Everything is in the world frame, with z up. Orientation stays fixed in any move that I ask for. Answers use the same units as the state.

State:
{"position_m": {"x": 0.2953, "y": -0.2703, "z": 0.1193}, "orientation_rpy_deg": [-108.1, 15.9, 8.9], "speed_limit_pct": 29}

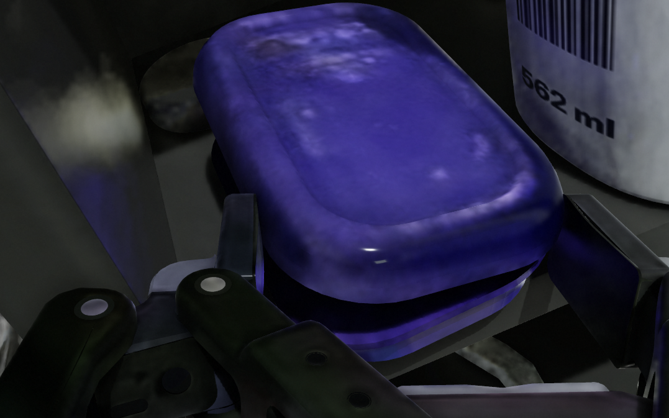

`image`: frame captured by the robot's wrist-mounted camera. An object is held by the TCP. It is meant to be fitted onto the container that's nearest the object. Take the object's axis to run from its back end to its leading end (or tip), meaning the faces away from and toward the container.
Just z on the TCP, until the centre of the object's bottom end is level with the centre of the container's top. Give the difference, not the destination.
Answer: {"x": 0.0000, "y": 0.0000, "z": -0.0179}

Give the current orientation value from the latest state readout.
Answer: [-108.1, 15.9, 8.9]
